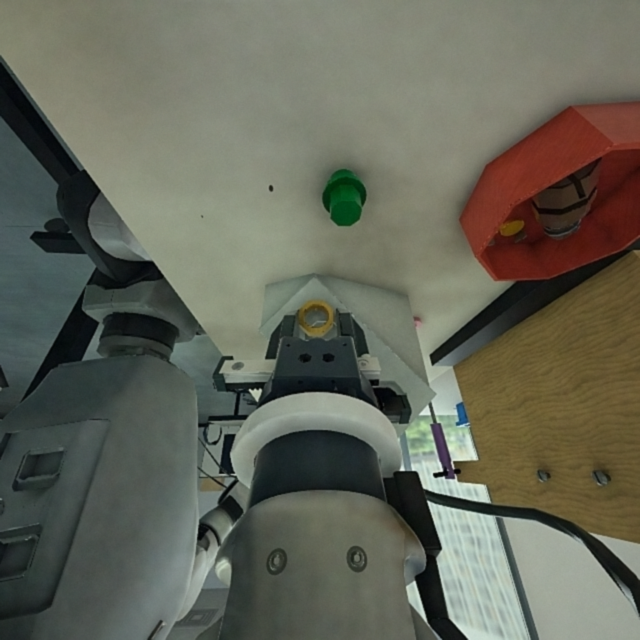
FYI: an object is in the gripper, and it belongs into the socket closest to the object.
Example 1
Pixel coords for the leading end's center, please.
(316, 320)
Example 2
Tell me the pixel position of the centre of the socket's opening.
(324, 340)
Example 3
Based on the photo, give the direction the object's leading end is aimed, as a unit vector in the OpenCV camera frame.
[0.01, 0.39, 0.92]
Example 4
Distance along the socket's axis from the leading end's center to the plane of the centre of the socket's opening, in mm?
Hard to tell from nearly end-on: roughly 0 to 10 mm. A side view would help.
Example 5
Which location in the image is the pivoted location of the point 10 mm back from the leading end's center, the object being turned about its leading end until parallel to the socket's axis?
(316, 318)
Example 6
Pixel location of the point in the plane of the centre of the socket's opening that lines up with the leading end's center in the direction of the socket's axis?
(316, 321)
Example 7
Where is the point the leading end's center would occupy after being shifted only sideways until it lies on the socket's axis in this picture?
(325, 340)
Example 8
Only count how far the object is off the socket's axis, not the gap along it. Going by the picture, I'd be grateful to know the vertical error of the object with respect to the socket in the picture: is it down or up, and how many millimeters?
Up, 16.1 mm
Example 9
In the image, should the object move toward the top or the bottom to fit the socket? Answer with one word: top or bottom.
bottom
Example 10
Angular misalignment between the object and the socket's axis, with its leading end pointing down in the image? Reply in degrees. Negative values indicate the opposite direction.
14
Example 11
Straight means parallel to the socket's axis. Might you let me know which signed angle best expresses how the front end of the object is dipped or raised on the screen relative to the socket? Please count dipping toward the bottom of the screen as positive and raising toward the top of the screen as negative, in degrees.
+14°
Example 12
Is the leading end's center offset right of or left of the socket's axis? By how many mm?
7.3 mm left
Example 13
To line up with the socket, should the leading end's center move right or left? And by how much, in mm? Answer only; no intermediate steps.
7.3 mm right
